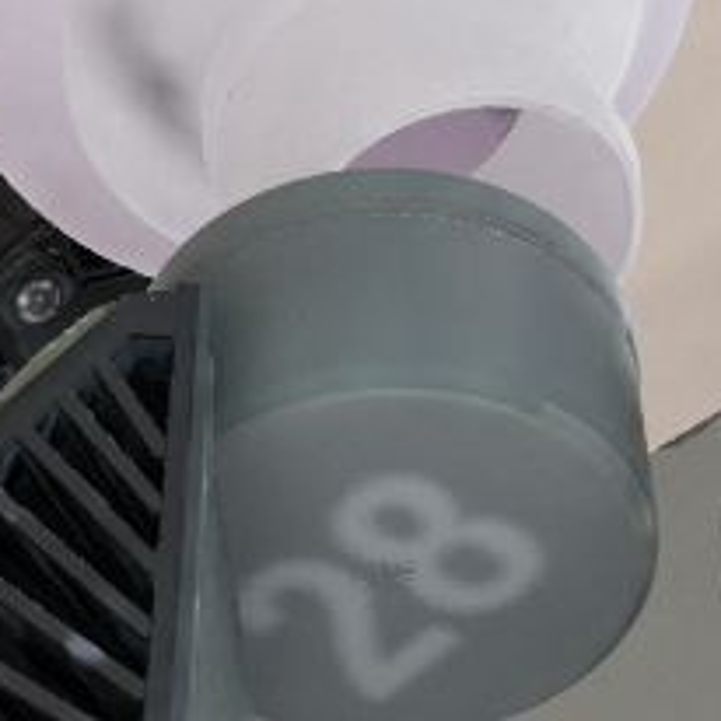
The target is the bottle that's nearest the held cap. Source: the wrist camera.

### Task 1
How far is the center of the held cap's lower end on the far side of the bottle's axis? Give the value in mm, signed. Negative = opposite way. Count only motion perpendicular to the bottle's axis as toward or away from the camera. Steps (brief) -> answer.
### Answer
Leading end at (382, 362), bottle at (461, 252)
Gap along the axis ≈ 3.9 mm
Pushed straight on, it lands at (367, 321)
Its miss has a component of 27.2 px farther from the camera
Scale that way ≈ 11.94 px/mm
Offset = 27.2 / 11.94 = 2.3 mm
=> 2.3
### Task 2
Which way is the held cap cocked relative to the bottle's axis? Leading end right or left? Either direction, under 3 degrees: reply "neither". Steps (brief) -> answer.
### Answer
Leading end at (382, 362)
10 mm back along its center line: (387, 482)
If it were straight, that would be at (425, 477)
The difference has a component of 37.9 px left
At about 17.6 px/mm, that's 37.9 / 17.6 = 2.2 mm
Its back end leans asin(2.2 / 10) = 13° that way, so its leading end points right
=> Right
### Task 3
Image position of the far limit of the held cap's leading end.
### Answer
(452, 527)
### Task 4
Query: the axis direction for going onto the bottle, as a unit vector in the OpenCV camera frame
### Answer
[-0.25, -0.54, 0.80]
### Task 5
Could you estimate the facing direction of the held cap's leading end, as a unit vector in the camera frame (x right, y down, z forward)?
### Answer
[-0.03, -0.57, 0.82]
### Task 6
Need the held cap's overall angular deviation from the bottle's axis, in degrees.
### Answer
13 degrees
